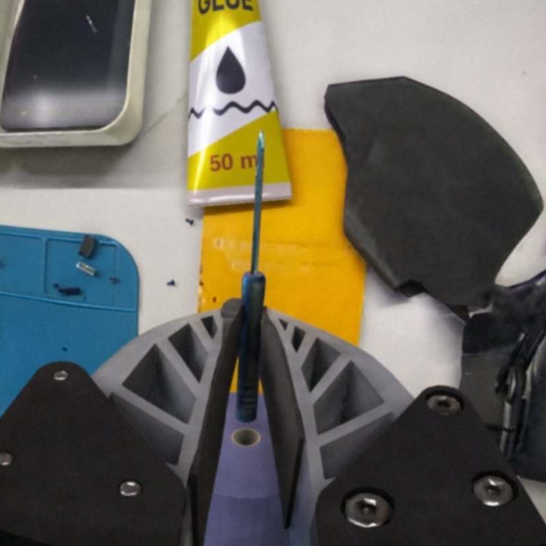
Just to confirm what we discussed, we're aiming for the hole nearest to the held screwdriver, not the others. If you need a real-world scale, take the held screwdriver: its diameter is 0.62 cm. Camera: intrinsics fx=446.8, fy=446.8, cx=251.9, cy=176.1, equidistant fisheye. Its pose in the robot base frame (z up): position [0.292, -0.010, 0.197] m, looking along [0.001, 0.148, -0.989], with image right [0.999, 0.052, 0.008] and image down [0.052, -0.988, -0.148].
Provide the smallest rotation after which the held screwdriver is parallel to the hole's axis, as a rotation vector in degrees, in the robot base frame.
[3, 0, 0]
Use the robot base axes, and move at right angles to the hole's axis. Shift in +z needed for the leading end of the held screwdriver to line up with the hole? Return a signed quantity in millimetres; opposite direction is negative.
0.3
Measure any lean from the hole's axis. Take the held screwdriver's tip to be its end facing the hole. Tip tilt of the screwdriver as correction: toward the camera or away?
As correction, the tip should be tilted 3° away from the camera.
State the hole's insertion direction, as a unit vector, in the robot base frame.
[0.00, -0.96, -0.29]
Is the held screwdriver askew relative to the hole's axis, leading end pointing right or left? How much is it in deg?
0°
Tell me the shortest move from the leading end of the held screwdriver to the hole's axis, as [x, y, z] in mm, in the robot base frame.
[0.3, -0.1, 0.3]
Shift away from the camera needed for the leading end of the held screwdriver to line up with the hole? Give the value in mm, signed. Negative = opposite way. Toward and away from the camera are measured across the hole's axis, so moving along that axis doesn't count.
-0.3
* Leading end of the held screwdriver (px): [246, 417]
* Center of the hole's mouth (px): [245, 437]
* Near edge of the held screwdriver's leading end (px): [245, 423]
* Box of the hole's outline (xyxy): [233, 429, 258, 445]
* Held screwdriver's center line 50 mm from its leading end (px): [255, 254]
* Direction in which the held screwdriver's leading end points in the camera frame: [-0.05, 0.99, 0.09]
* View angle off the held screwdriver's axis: 54°
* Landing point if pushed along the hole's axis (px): [244, 436]
